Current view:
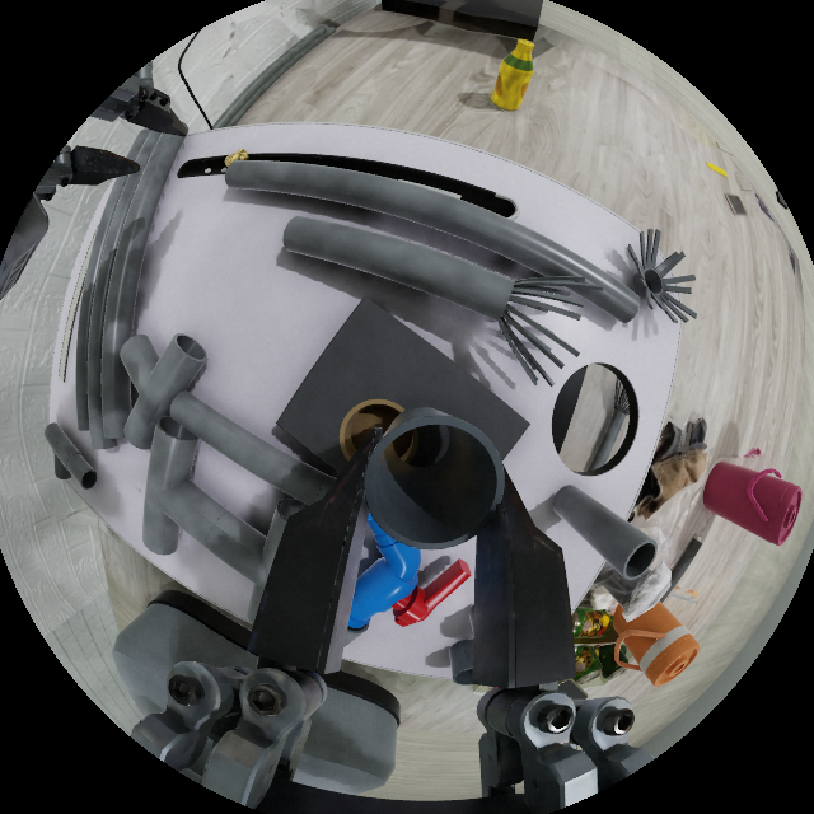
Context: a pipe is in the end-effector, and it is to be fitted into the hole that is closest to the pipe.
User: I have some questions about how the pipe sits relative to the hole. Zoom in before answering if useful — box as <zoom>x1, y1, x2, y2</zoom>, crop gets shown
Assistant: <zoom>300, 330, 540, 570</zoom>
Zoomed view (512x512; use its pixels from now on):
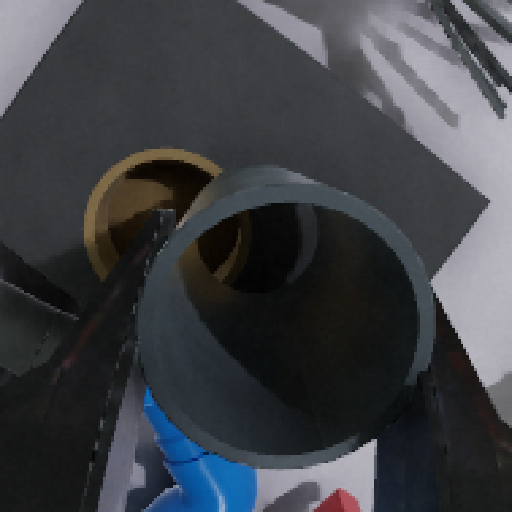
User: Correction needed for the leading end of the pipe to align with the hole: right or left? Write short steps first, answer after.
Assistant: Leading end at (257, 233), hole at (166, 233)
Gap along the axis ≈ 7.1 mm
Pushed straight in, it lands at (256, 227)
Its miss has a component of 90.0 px right
Scale that way ≈ 4.55 px/mm
Offset = 90.0 / 4.55 = 19.8 mm
Answer: Left
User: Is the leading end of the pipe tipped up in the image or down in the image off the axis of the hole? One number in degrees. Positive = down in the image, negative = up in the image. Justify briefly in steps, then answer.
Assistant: Leading end at (257, 233)
50 mm back along its center line: (272, 284)
If it were straight, that would be at (269, 306)
The difference has a component of 21.4 px up in the image
At about 7.31 px/mm, that's 21.4 / 7.31 = 2.9 mm
Its back end leans asin(2.9 / 50) = 3° that way, so its leading end points down in the image
Answer: 3
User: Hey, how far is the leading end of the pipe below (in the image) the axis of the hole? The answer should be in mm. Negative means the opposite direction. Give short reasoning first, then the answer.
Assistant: Leading end at (257, 233), hole at (166, 233)
Gap along the axis ≈ 7.1 mm
Pushed straight in, it lands at (256, 227)
Its miss has a component of 6.3 px up in the image
Scale that way ≈ 4.47 px/mm
Offset = 6.3 / 4.47 = 1.4 mm
Answer: -1.4
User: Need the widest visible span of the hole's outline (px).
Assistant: 148 px
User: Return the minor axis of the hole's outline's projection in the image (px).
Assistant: 143 px
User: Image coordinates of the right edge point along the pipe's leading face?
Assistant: (326, 232)
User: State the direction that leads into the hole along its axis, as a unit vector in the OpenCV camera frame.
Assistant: [0.01, -0.09, 1.00]
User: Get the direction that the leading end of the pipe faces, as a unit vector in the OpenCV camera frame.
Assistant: [0.01, -0.03, 1.00]
